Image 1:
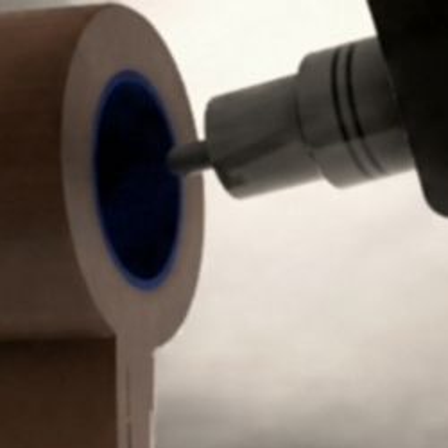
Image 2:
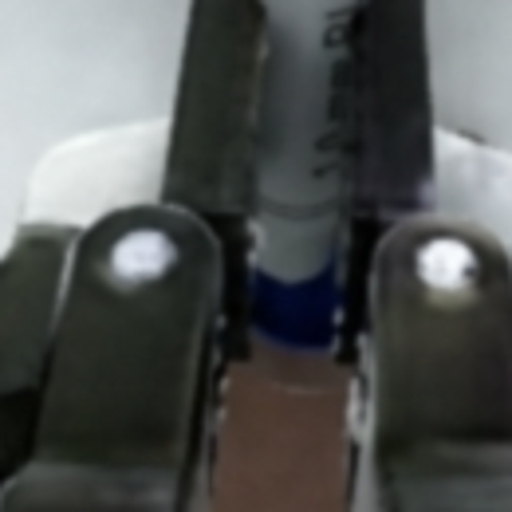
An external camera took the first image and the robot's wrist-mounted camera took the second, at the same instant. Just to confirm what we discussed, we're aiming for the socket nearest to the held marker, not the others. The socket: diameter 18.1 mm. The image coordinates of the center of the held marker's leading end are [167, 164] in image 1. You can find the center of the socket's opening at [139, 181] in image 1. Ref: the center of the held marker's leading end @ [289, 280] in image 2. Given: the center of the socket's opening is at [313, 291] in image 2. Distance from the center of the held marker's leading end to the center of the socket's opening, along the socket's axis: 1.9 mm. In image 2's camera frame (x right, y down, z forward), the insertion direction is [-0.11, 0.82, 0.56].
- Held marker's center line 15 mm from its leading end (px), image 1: [310, 126]
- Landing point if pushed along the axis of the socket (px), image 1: [149, 166]
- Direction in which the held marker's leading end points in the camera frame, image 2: [-0.10, 0.70, 0.70]

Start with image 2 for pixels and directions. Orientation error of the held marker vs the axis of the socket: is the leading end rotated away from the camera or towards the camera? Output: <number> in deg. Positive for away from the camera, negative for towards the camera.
11

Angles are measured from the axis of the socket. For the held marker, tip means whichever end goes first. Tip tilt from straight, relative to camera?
11° away from the camera.
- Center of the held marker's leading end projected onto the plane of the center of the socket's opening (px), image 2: [288, 291]
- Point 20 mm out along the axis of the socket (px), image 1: [341, 169]

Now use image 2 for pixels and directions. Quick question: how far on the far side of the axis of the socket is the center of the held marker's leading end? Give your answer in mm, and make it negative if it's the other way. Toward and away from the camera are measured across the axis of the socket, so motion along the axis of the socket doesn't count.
0
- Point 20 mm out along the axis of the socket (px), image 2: [326, 166]

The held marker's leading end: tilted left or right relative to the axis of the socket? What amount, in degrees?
0°
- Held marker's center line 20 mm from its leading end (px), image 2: [297, 176]

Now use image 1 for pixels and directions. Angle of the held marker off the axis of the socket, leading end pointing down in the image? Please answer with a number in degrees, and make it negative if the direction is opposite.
10

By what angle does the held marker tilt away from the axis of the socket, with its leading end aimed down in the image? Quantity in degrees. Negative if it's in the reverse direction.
10
